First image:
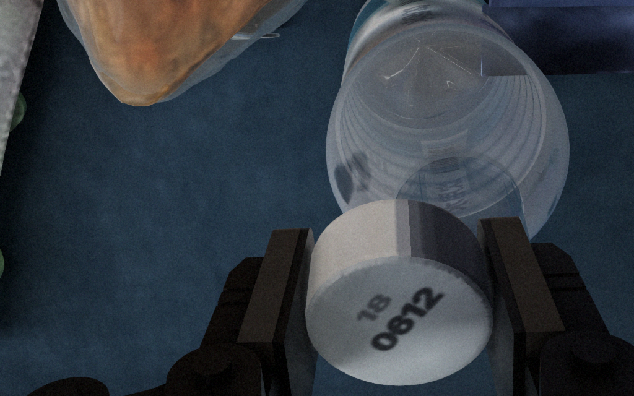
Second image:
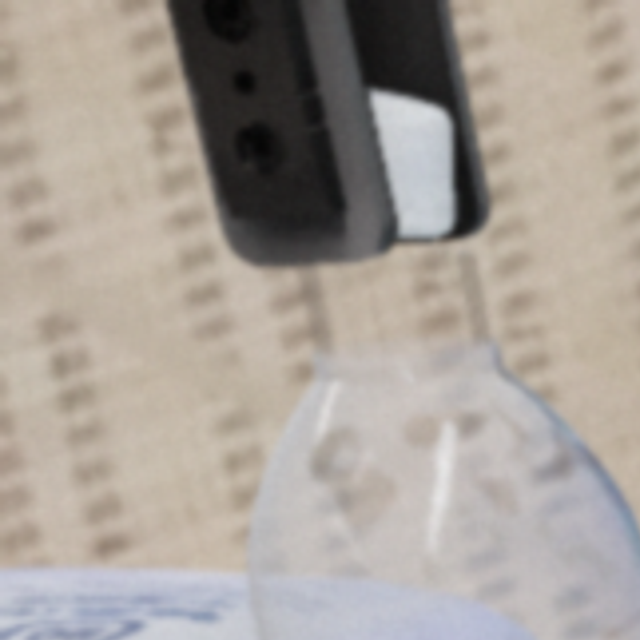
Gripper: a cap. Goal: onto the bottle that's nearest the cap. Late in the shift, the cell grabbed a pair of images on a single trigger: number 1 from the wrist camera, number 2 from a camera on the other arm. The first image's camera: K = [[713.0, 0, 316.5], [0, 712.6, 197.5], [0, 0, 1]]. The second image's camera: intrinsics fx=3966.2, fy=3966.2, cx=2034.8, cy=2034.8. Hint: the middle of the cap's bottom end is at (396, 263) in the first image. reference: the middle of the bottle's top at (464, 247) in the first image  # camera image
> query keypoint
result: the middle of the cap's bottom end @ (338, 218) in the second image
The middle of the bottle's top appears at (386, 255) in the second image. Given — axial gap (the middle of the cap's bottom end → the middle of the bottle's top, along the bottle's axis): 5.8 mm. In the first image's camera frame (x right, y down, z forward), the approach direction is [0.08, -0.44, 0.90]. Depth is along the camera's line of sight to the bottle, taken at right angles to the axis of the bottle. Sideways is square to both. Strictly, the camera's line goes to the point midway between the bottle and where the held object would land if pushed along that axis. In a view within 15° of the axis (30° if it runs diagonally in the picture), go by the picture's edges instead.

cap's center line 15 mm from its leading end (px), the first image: (398, 325)
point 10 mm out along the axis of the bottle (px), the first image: (470, 276)
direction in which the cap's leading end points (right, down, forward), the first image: [0.07, -0.60, 0.80]
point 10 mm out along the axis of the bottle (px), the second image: (370, 179)
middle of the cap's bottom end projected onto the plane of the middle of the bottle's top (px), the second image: (347, 263)
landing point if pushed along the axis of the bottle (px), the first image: (395, 246)
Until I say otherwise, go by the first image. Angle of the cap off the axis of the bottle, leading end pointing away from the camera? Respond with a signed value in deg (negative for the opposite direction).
-11
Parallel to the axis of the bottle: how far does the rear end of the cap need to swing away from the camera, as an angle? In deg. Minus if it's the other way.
-11
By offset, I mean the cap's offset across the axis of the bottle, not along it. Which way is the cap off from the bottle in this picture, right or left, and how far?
Left, 12.5 mm
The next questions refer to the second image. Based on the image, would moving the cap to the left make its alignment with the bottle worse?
Yes
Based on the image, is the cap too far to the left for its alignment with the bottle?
Yes
